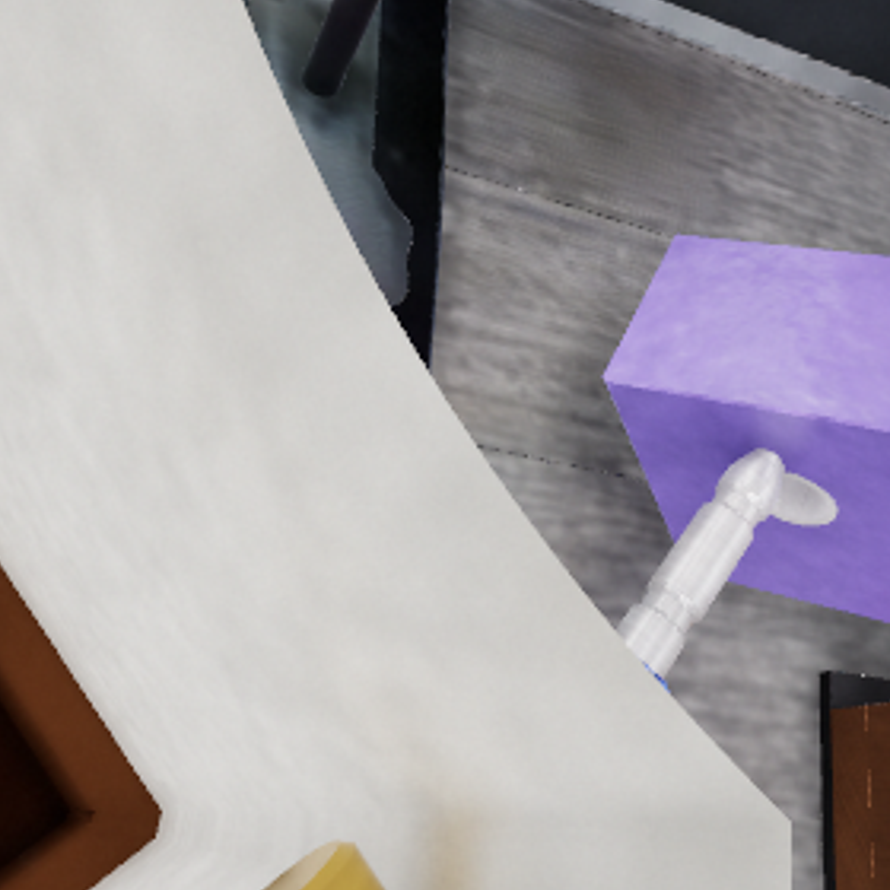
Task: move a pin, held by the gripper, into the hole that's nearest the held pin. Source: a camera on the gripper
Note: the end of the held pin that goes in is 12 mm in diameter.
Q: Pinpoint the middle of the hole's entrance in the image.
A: (789, 498)
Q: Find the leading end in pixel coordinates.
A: (769, 459)
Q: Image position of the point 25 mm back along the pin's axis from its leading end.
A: (708, 550)
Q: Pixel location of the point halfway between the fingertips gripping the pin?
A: (588, 737)
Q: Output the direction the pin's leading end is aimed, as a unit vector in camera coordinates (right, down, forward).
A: [0.55, -0.63, 0.54]
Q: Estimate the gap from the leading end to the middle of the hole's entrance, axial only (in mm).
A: 2.3
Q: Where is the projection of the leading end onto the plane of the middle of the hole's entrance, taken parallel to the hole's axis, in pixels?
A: (772, 450)
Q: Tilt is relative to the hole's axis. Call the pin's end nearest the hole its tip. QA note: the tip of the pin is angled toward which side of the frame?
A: Right
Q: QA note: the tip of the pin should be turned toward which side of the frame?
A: Left
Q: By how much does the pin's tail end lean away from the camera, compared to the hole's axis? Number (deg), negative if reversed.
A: -1
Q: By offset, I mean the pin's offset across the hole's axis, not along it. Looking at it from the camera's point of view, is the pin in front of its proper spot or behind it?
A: front
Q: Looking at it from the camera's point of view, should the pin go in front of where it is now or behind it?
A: behind
